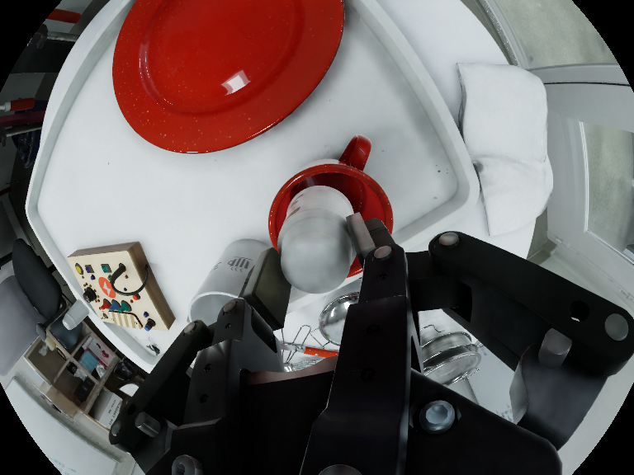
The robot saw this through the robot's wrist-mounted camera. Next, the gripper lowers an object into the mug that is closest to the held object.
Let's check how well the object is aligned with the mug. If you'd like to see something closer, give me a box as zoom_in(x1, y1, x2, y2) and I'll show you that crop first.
zoom_in(180, 40, 460, 320)
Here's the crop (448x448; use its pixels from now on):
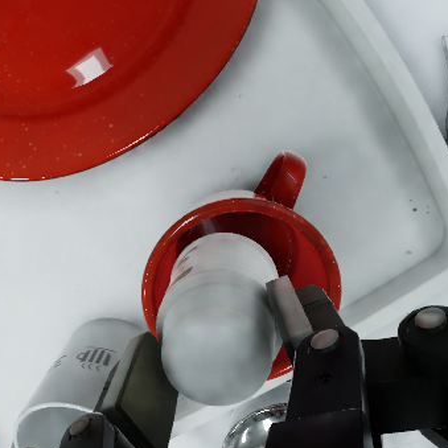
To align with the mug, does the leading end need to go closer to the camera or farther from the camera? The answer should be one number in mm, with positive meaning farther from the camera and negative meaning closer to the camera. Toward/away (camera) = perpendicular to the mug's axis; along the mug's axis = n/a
10.7
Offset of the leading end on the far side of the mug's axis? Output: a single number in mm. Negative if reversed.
-10.7
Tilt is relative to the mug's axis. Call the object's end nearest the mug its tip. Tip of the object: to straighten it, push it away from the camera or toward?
Toward
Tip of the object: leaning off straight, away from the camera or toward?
Away
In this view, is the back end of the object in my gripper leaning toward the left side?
Yes
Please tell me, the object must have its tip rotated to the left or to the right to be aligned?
To the left.
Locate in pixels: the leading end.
[224, 285]
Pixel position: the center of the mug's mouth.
[242, 302]
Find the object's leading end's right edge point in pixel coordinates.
[278, 282]
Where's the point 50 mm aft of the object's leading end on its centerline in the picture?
[219, 333]
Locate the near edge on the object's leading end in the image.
[221, 231]
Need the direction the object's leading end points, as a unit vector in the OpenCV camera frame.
[0.04, -0.37, 0.93]
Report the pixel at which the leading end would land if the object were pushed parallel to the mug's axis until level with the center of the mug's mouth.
[224, 280]
